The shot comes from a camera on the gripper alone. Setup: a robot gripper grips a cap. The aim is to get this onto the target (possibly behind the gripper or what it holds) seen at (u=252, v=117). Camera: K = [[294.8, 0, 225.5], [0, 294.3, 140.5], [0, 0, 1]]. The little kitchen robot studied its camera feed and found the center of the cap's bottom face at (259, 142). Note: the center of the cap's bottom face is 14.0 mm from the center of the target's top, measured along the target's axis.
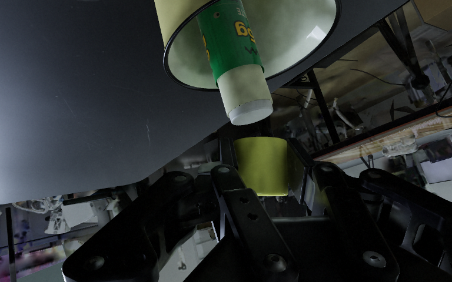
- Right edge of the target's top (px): (273, 110)
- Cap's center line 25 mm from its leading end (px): (260, 186)
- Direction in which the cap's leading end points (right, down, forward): [0.01, -0.98, 0.21]
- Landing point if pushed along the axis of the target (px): (252, 119)
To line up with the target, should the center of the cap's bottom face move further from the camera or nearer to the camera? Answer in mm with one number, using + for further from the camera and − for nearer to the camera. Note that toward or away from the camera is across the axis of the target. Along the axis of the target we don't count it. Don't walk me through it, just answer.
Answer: -4
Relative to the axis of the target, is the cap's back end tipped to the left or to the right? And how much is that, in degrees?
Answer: Left, 16 degrees
